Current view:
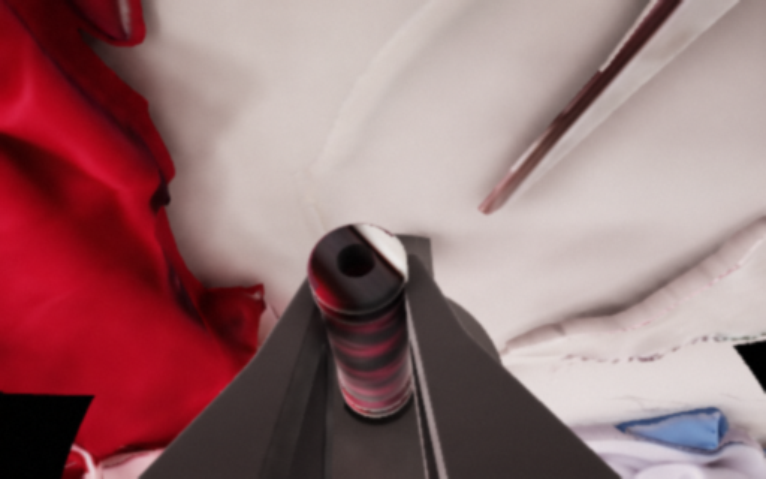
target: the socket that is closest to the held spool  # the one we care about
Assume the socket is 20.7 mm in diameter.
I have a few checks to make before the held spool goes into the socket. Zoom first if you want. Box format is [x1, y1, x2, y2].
[220, 179, 520, 479]
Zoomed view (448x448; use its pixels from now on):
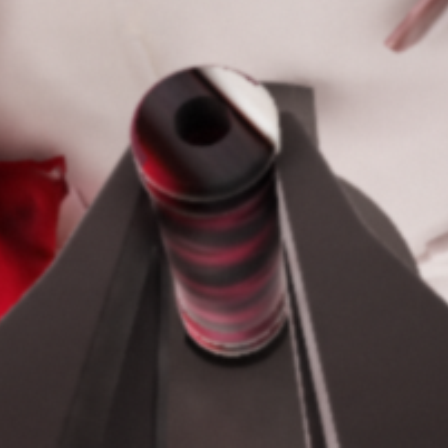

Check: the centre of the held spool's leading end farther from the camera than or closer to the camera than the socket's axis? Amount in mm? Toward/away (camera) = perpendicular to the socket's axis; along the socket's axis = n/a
5.5 mm closer

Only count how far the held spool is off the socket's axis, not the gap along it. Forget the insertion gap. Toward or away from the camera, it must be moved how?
Away from the camera

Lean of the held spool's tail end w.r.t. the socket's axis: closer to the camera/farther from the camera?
Closer

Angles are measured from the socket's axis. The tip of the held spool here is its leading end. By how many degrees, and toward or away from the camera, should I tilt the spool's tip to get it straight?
1.6 degrees, toward the camera.
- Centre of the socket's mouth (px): (235, 310)
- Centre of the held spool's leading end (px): (234, 304)
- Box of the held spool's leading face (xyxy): [180, 254, 288, 357]
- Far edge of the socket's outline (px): (225, 259)
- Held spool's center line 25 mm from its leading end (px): (222, 234)
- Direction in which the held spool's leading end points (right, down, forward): [0.06, 0.57, 0.82]
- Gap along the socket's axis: 14.9 mm
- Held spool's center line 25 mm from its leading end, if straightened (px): (220, 230)
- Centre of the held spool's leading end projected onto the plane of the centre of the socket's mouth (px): (240, 339)
